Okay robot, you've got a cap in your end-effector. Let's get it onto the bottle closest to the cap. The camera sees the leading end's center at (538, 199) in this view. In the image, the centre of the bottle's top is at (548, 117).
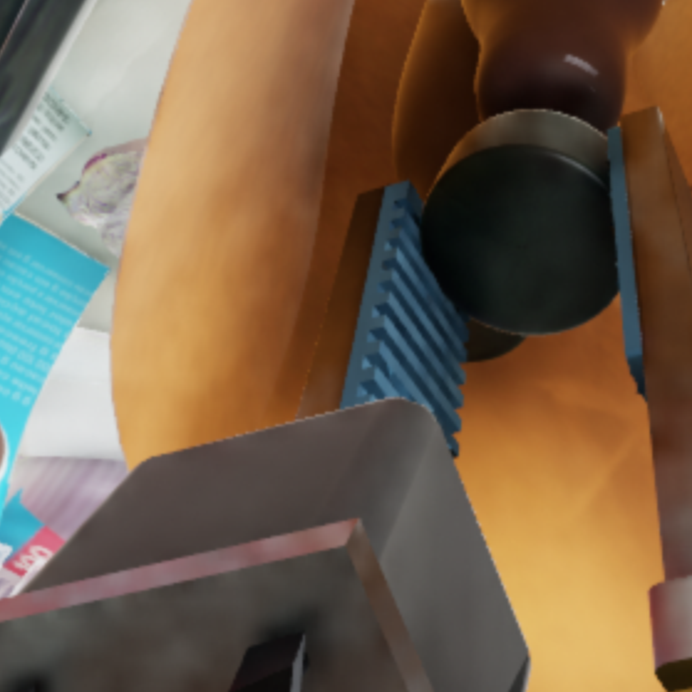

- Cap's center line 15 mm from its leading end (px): (523, 247)
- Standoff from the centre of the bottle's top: 18 mm
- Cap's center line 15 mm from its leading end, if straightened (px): (532, 267)
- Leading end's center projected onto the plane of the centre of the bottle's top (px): (545, 132)
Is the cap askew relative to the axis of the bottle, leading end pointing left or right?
Right
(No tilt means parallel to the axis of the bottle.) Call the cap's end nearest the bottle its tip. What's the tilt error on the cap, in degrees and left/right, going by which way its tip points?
6° right
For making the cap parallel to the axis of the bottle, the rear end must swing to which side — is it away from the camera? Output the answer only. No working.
Yes
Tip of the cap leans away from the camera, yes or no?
Yes
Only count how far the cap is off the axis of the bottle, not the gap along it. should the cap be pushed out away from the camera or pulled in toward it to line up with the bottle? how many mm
pulled in toward the camera, 3 mm
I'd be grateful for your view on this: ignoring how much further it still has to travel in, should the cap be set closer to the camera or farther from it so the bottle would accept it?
closer
